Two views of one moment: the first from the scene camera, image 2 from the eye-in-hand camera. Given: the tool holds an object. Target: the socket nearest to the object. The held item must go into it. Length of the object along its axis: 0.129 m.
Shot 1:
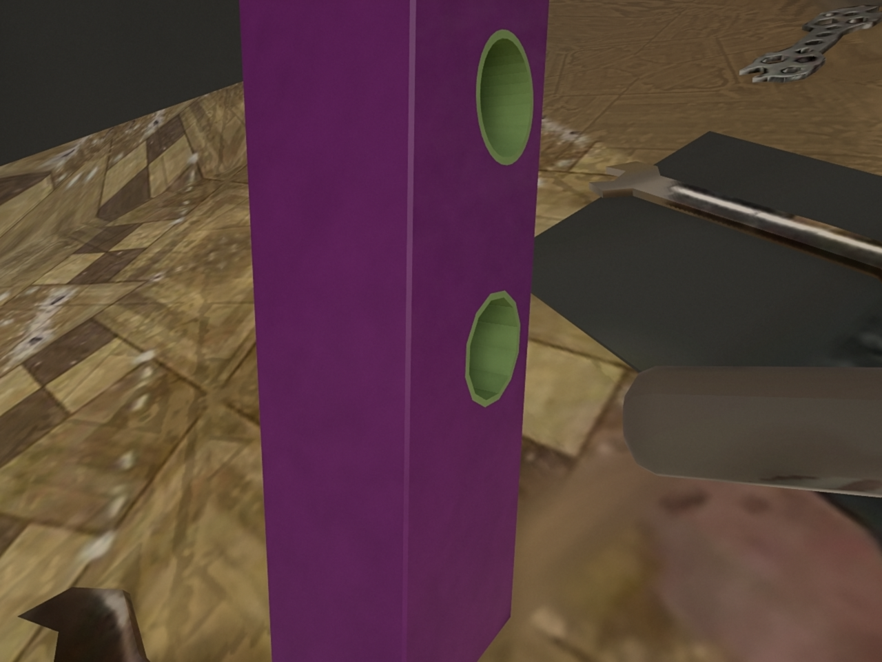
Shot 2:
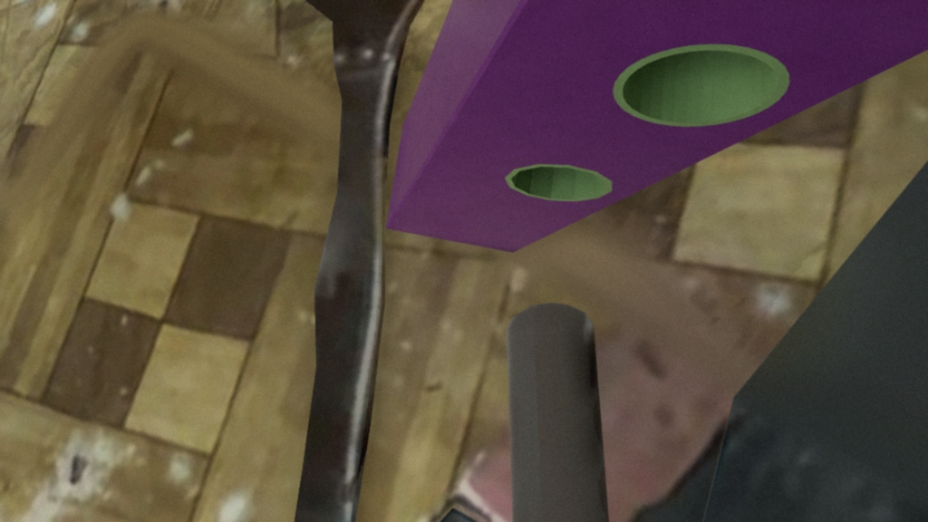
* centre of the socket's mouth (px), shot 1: (495, 348)
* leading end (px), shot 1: (622, 417)
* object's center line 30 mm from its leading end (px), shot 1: (815, 429)
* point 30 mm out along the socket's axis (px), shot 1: (650, 376)
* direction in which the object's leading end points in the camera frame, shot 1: [-0.88, 0.01, 0.47]
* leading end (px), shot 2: (549, 304)
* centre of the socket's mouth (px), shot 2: (558, 184)
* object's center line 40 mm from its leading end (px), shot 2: (558, 491)
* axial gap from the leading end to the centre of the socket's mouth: 25.0 mm
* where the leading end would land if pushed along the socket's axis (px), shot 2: (560, 200)
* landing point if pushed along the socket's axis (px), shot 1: (504, 391)

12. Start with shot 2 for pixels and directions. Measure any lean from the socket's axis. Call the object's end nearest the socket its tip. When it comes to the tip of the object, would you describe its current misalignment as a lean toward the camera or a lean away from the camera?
Away

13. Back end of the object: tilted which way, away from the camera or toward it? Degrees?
Toward the camera, 5°

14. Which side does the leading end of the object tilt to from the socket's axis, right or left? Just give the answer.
left

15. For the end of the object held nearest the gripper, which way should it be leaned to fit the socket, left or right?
left

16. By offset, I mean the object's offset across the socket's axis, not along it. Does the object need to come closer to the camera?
Yes.

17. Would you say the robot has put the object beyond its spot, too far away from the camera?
Yes

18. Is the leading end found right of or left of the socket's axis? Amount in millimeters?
right, 0.8 mm

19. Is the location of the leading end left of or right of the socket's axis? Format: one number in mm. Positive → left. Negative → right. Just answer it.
-0.8

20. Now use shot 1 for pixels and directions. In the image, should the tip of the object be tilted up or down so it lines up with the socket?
up
